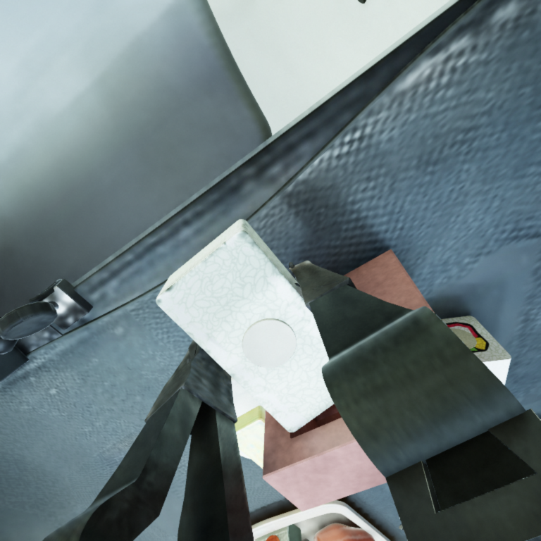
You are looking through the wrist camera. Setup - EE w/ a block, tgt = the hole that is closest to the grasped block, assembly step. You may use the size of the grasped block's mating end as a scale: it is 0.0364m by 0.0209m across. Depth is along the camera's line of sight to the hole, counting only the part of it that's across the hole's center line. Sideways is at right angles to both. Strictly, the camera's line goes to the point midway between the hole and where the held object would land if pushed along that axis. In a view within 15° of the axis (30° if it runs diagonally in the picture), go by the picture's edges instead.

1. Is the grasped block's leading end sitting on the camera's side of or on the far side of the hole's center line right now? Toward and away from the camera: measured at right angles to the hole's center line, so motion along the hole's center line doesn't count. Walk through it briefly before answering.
Leading end at (323, 389), hole at (330, 395)
Gap along the axis ≈ 2.4 mm
Pushed straight in, it lands at (326, 392)
Its miss has a component of 4.0 px away from the camera
Scale that way ≈ 1.9 px/mm
Offset = 4.0 / 1.9 = 2.1 mm
Final answer: far side
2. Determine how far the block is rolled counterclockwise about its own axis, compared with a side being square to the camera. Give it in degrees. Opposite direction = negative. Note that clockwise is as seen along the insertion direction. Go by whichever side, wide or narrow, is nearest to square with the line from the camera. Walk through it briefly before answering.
Across its leading end, its midline runs from (288, 415) to (360, 362)
Square to the camera, that would run from (291, 423) to (355, 356)
So it's rolled about 16° clockwise
Final answer: -16
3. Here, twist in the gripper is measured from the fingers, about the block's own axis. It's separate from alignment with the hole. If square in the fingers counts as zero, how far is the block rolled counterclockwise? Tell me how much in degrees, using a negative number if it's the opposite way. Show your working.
Across its leading end, its midline runs from (288, 415) to (360, 362)
Square in the fingers, that would run from (287, 410) to (362, 365)
So it's rolled about 7° counterclockwise
Final answer: 7
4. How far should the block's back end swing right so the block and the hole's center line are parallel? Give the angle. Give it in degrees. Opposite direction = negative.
2
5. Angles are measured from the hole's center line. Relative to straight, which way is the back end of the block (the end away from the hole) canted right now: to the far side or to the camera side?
Far side
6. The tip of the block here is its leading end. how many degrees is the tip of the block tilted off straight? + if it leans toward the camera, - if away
+6°
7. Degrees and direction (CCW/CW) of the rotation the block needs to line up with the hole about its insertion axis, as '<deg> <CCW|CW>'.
11 CW
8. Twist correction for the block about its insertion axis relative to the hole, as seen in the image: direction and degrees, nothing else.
clockwise 11°
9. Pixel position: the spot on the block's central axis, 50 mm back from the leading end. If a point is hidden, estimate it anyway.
(238, 300)
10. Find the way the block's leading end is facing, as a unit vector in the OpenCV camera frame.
[0.63, 0.72, 0.29]
